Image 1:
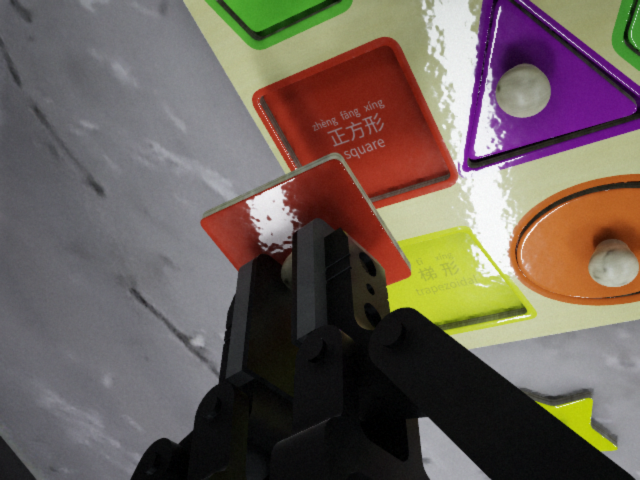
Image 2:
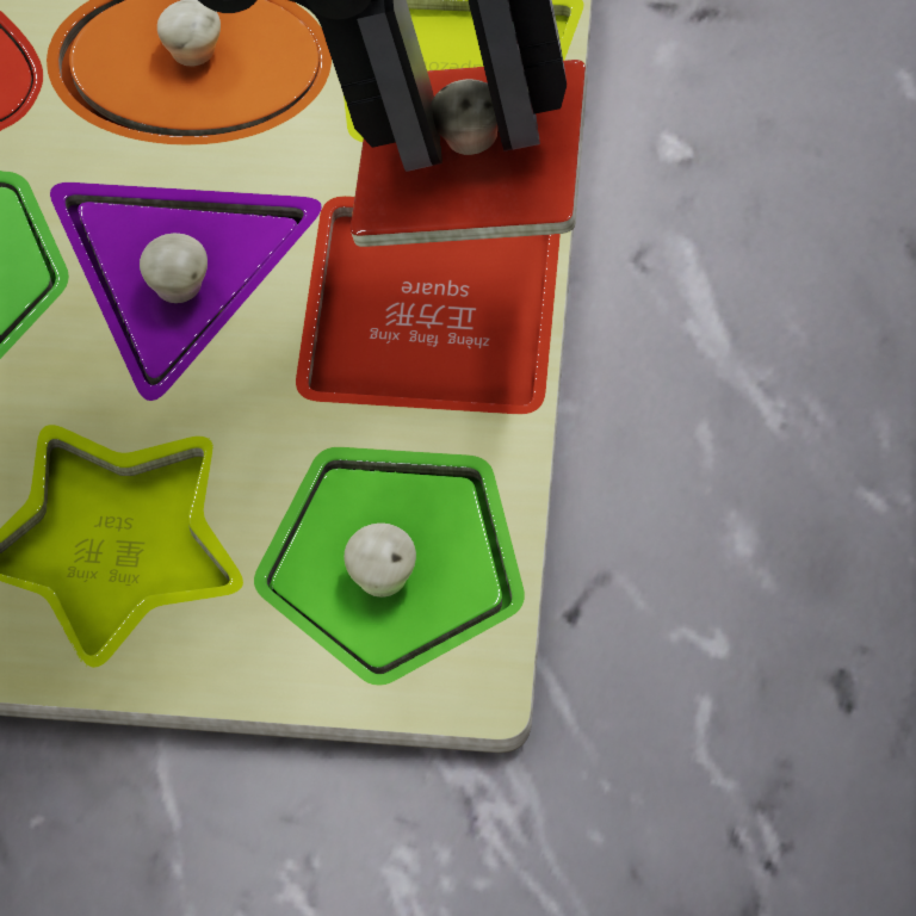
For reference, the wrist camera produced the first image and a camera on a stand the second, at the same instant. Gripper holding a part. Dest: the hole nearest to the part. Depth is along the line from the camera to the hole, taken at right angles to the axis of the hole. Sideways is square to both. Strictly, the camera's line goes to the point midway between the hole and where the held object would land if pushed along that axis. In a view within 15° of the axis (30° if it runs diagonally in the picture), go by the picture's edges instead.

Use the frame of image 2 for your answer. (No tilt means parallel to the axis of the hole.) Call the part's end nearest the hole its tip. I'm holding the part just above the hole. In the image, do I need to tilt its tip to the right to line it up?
No
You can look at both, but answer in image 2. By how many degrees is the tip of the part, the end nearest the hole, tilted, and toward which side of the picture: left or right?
8.9° to the right
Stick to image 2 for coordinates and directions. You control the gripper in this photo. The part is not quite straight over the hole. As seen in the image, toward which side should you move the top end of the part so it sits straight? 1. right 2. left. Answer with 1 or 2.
1
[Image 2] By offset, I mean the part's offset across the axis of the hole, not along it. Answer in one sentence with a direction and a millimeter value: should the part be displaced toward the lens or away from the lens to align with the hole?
It should be displaced 7.7 mm toward the lens.
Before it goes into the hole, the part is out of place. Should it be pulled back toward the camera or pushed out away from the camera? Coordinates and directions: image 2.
Pulled back
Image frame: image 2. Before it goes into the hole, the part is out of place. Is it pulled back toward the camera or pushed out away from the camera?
Pushed out
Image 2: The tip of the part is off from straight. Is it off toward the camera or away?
toward
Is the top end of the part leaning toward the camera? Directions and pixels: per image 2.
No
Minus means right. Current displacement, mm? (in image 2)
-9.7 mm
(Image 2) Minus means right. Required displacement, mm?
9.7 mm
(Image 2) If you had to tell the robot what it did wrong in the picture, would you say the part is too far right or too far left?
I'd say it's too far right.
